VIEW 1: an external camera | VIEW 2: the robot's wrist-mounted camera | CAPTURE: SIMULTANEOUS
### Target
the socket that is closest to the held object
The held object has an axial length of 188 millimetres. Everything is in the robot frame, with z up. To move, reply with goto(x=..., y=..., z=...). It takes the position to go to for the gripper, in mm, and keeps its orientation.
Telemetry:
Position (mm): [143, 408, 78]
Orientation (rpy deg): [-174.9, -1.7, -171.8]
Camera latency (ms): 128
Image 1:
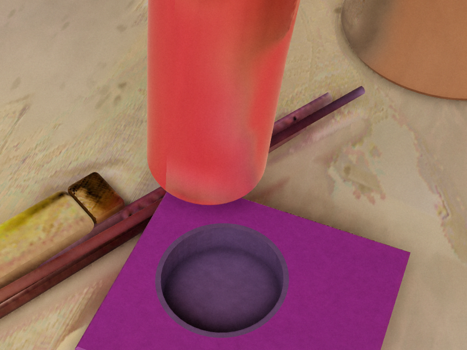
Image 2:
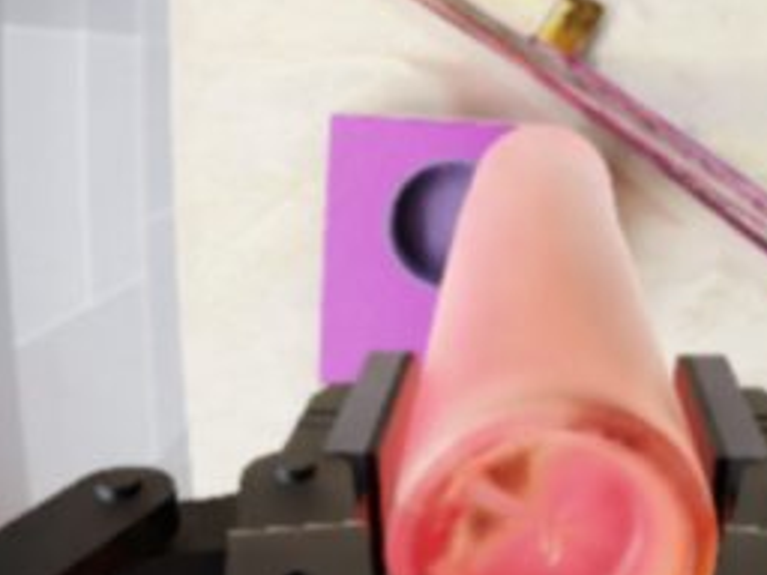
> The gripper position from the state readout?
[143, 408, 78]
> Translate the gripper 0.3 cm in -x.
goto(x=140, y=408, z=78)
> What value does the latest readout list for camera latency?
128 ms
